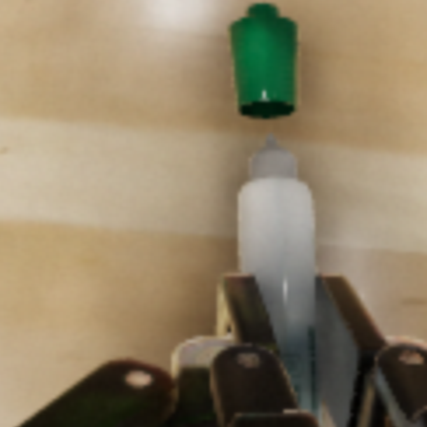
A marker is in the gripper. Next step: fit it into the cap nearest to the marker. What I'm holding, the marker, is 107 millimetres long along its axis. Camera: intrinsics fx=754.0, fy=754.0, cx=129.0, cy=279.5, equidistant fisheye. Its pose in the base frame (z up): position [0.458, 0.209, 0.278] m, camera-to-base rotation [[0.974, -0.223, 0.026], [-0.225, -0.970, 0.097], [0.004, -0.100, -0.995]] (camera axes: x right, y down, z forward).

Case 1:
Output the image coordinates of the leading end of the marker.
(270, 134)

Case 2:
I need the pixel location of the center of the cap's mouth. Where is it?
(267, 109)

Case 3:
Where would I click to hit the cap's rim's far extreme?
(267, 118)

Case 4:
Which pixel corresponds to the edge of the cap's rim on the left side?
(239, 110)

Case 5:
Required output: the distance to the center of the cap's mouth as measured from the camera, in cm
18.7 cm

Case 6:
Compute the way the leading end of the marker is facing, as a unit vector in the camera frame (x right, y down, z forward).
[0.01, -0.96, 0.29]

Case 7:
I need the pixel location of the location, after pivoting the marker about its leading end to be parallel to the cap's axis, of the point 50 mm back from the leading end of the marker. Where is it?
(273, 339)

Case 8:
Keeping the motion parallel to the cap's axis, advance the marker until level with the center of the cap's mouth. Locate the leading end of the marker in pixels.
(269, 112)

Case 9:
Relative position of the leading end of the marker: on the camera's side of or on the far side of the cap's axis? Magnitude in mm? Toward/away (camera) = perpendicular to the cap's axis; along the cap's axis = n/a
Hard to tell from this view: probably between 5 mm to the camera's side and 7 mm to the far side. I'd look again from closer, or from another side.

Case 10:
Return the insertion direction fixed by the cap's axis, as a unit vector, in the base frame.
[0.23, 0.97, 0.00]

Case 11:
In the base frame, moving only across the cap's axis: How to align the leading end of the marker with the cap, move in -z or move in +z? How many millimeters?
Unclear from this view: probably between 7 mm -z and 4 mm +z. A closer look or another angle would help.

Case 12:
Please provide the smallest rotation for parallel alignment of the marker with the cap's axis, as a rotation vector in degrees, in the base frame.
[11, -3, 0]

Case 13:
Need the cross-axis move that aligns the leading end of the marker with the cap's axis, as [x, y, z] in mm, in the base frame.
[-1.0, 0.2, 2.2]

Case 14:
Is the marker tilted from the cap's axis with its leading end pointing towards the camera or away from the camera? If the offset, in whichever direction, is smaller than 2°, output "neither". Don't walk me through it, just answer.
Away

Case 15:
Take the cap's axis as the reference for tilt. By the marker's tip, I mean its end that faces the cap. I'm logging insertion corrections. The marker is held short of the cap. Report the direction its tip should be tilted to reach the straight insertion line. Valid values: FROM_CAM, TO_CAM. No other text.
TO_CAM
